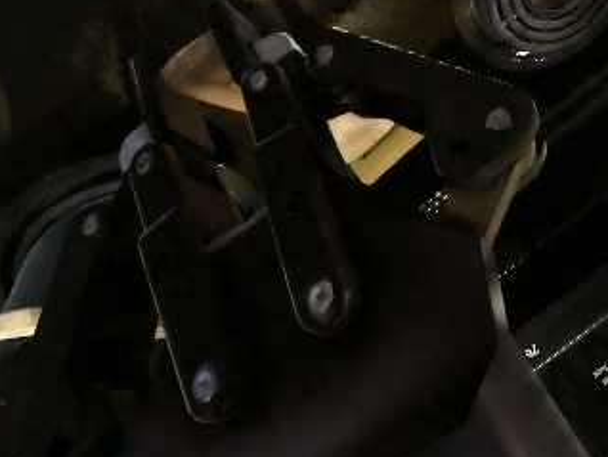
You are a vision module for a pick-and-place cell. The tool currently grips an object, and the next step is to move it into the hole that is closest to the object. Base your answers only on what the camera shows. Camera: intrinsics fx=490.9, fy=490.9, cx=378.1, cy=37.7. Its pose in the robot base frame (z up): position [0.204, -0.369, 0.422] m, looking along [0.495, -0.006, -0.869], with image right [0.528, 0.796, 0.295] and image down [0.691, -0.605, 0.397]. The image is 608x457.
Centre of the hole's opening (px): (380, 137)
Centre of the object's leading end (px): (374, 140)
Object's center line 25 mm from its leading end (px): (367, 138)
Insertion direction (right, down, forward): [0.32, 0.42, 0.85]
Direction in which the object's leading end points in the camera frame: [0.20, 0.29, 0.94]
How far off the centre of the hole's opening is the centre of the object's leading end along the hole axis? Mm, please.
Hard to tell at this size: about 0 to 41 mm. A closer look would settle it.
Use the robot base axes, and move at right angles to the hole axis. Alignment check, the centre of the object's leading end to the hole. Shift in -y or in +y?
+y
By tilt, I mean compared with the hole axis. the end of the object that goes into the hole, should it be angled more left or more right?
right
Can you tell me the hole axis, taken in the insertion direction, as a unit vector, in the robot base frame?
[0.88, 0.00, -0.48]
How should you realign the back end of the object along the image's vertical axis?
Tilt it up
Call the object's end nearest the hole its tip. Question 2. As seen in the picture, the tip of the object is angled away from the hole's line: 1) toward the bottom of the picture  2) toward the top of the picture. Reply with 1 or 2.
2
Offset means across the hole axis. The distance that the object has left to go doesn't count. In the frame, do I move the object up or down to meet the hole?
up
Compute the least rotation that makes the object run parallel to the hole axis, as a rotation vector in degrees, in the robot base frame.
[1, -11, 1]
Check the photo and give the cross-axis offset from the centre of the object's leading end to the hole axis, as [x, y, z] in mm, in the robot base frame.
[-1.2, 4.9, -2.2]
